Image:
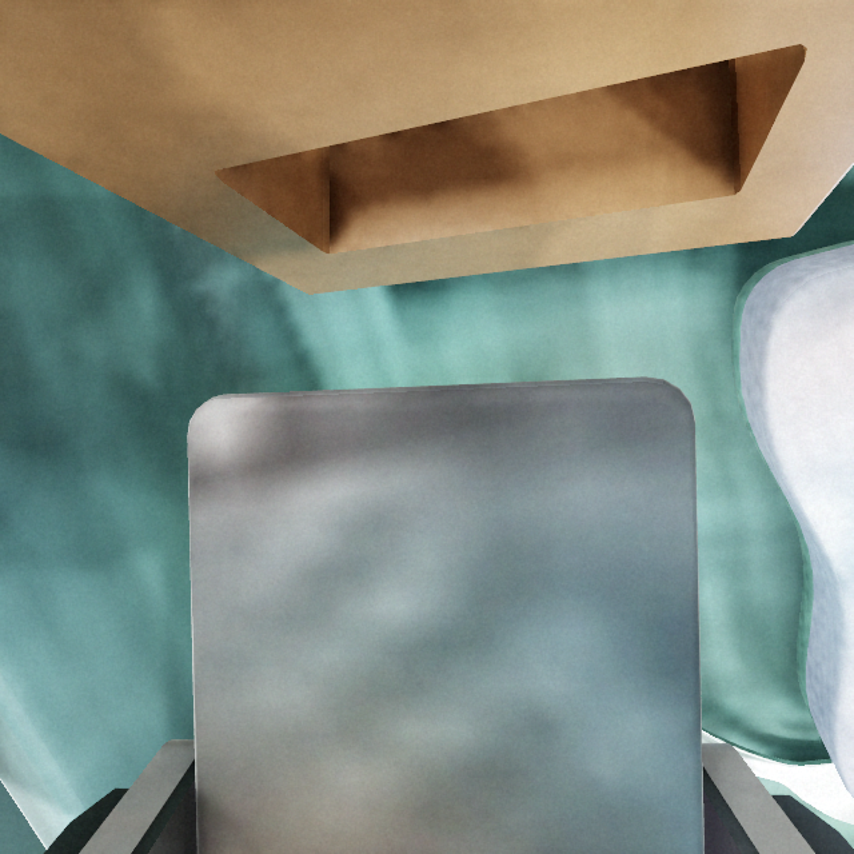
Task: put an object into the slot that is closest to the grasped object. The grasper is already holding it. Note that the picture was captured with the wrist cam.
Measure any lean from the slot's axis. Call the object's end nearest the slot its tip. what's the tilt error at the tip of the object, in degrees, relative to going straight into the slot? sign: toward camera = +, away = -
+2.8°
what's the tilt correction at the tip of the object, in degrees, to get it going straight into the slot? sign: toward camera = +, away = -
-2.8°
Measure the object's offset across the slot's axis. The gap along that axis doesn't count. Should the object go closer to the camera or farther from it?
Closer
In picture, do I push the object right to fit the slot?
Yes
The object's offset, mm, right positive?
-6.3 mm
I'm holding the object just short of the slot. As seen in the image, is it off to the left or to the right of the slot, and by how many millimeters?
To the left, 6.3 mm
